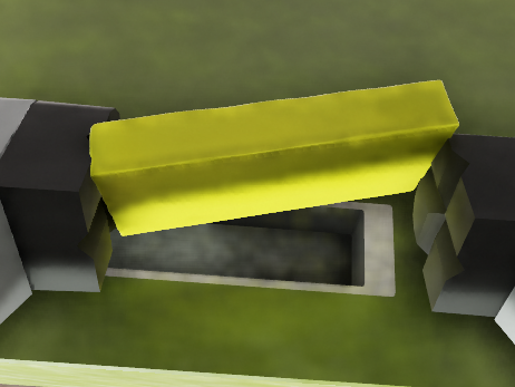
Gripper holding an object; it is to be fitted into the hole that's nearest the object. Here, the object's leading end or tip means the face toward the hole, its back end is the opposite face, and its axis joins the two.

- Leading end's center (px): (269, 191)
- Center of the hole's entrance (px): (210, 235)
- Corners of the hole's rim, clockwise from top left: (64, 186), (364, 209), (365, 286), (44, 263)
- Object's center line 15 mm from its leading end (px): (276, 141)
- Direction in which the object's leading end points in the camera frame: [-0.07, 0.46, 0.88]
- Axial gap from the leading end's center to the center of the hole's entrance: 10.1 mm
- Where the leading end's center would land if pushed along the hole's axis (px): (266, 217)
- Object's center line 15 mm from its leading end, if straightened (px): (275, 140)
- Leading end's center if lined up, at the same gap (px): (207, 210)

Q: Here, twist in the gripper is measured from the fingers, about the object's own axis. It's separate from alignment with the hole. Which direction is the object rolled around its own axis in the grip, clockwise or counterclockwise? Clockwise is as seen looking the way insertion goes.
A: Counterclockwise

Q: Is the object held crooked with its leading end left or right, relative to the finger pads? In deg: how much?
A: 0°

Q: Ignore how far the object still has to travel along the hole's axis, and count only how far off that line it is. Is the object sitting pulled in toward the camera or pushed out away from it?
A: Pushed out away from the camera, 2.9 mm.

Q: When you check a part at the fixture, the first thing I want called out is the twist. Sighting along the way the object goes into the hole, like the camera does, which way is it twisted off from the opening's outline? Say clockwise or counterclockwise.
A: counterclockwise

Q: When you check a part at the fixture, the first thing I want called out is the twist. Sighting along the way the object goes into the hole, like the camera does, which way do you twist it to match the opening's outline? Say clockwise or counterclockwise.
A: clockwise

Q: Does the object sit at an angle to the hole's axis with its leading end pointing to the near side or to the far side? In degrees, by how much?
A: Far side, 1°
